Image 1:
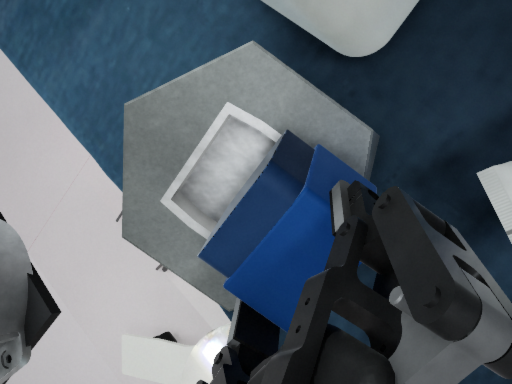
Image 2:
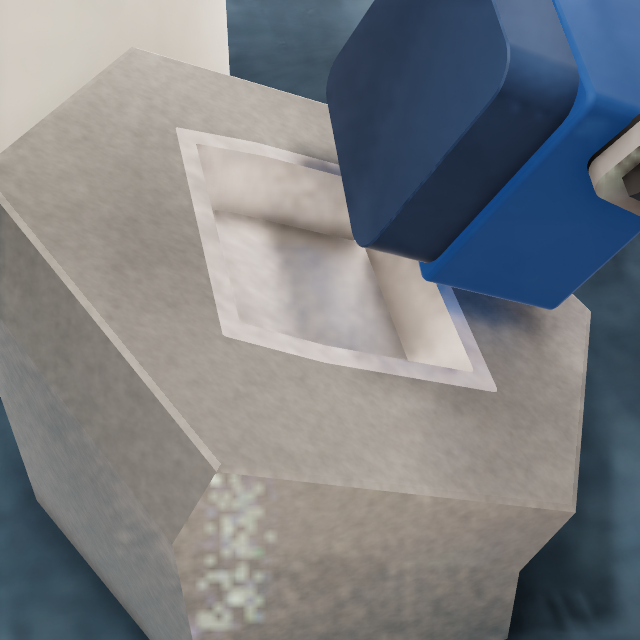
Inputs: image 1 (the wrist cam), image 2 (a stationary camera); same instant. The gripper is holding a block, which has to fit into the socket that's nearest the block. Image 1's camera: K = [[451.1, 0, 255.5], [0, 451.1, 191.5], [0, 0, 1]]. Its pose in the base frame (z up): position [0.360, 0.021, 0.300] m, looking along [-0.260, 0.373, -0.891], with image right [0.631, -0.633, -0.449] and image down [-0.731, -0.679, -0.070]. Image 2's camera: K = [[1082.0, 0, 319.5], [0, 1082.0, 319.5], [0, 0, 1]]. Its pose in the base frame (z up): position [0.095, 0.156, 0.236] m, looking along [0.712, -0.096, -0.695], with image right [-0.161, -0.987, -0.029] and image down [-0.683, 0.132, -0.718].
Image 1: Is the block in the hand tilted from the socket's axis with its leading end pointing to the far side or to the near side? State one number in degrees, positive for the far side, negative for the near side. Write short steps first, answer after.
Leading end at (297, 197)
50 mm back along its center line: (284, 242)
If it were straight, that would be at (296, 227)
The difference has a component of 18.8 px to the far side
At about 2.1 px/mm, that's 18.8 / 2.1 = 9.0 mm
Its rear end leans asin(9.0 / 50) = 10° that way, so its leading end points to the near side
=> -10

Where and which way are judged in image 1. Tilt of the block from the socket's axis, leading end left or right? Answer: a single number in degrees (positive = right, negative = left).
+3

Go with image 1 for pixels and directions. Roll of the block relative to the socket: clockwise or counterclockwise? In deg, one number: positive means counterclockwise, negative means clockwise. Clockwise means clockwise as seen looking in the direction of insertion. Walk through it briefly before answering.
Across its leading end, its midline runs from (256, 167) to (338, 227)
Matched to the socket, that would run from (256, 167) to (338, 226)
So it's rolled about 0°
=> 0
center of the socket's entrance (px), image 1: (239, 187)
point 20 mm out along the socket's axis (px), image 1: (234, 196)
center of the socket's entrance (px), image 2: (329, 250)
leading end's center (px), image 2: (432, 191)
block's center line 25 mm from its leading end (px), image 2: (489, 124)
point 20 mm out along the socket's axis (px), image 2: (368, 185)
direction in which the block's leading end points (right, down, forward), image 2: [-0.47, 0.55, 0.69]
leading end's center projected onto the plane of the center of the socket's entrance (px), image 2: (410, 227)
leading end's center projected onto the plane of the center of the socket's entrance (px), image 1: (298, 192)

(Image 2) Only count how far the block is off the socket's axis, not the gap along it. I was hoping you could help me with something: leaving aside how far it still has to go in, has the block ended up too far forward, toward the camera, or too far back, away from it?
back

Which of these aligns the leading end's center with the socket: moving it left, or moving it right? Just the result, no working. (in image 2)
left

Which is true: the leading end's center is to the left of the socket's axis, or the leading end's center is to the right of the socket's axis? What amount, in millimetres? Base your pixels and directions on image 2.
13.9 mm right
